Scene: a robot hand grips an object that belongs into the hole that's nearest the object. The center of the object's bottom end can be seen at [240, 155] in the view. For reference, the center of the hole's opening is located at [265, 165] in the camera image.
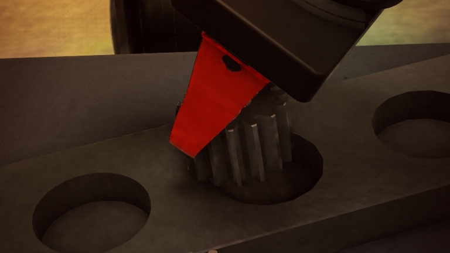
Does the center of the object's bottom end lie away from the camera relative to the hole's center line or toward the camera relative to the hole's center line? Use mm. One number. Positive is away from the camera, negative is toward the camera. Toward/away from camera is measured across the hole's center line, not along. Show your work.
Bottom at [240, 155], hole at [265, 165]
Gap along the axis ≈ 4.1 mm
Pushed straight in, it lands at [241, 163]
Its miss has a component of 3.9 px away from the camera
Scale that way ≈ 1.65 px/mm
Offset = 3.9 / 1.65 = 2.4 mm
=> 2.4

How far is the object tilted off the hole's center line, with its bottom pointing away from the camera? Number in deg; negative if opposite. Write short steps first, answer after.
If it were straight, the object would be seen about 50° from end-on
It's seen about 57° from end-on
Its back end leans 57 - 50 = 7° away from the camera, so its bottom points toward the camera
=> -7

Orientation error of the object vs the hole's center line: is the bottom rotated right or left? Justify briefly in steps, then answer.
Bottom at [240, 155]
10 mm back along its center line: [237, 134]
If it were straight, that would be at [239, 135]
The difference has a component of 1.7 px left
At about 2.6 px/mm, that's 1.7 / 2.6 = 0.7 mm
Its back end leans asin(0.7 / 10) = 4° that way, so its bottom points right
=> Right

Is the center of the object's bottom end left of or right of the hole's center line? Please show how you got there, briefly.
Bottom at [240, 155], hole at [265, 165]
Gap along the axis ≈ 4.1 mm
Pushed straight in, it lands at [241, 163]
Its miss has a component of 24.0 px left
Scale that way ≈ 2.55 px/mm
Offset = 24.0 / 2.55 = 9.4 mm
=> Left

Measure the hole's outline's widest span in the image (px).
115 px

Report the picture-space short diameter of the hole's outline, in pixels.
74 px

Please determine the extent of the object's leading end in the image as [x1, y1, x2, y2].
[187, 126, 294, 187]

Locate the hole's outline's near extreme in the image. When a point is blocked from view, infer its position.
[269, 205]

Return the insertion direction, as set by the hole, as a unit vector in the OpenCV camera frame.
[0.08, 0.79, 0.61]

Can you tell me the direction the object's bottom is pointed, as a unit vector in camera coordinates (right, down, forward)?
[0.15, 0.84, 0.52]

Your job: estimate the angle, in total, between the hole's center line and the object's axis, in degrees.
7°
